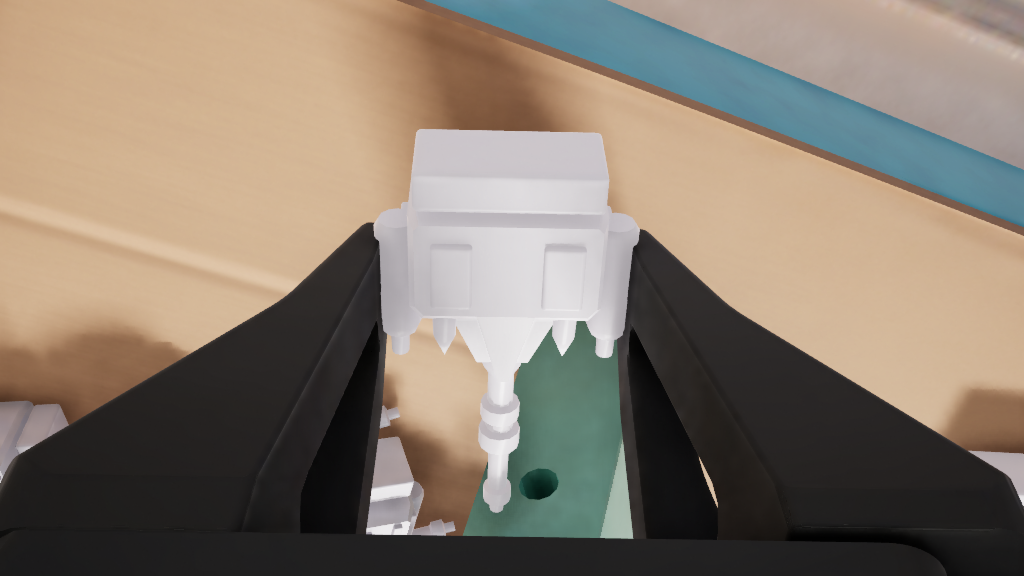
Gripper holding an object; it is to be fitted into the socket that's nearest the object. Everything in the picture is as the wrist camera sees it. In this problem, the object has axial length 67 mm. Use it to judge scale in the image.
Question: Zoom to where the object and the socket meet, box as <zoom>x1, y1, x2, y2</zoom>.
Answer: <zoom>330, 306, 600, 576</zoom>
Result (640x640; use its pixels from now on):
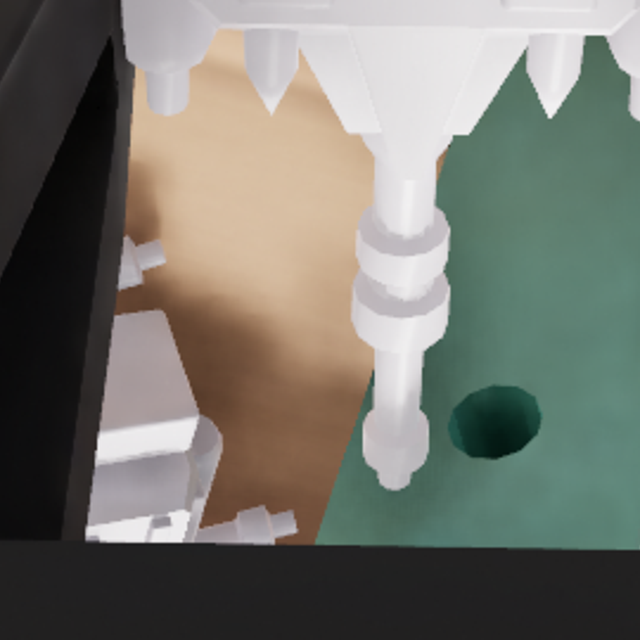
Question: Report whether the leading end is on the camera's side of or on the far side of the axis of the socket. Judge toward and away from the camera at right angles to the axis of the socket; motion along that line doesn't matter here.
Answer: camera's side
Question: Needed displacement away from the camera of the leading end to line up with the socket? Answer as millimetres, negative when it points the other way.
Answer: 5.0
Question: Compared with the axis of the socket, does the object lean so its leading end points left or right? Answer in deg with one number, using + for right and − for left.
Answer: -14
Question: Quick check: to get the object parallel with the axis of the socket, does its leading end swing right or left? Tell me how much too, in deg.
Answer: right, 14°
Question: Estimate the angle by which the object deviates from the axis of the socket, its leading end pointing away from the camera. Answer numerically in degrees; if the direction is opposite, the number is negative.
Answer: 0
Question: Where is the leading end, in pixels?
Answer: (394, 477)
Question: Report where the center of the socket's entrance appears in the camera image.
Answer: (494, 421)
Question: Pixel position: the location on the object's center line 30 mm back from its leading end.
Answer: (406, 133)
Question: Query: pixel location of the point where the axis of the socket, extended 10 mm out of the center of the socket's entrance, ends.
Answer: (467, 324)
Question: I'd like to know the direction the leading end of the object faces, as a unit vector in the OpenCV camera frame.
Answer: [-0.03, 0.81, 0.58]
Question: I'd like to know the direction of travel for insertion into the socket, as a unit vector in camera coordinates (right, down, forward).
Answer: [0.20, 0.76, 0.61]
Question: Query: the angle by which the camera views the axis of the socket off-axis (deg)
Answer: 42°
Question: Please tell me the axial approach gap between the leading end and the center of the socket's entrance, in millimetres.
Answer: 3.1 mm
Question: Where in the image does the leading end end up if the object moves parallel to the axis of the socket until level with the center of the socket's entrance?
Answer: (403, 507)
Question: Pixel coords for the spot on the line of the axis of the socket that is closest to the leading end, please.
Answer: (486, 392)
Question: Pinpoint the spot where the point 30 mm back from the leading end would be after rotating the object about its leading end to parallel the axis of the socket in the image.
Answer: (291, 159)
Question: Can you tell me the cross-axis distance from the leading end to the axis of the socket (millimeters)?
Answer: 9.2 mm
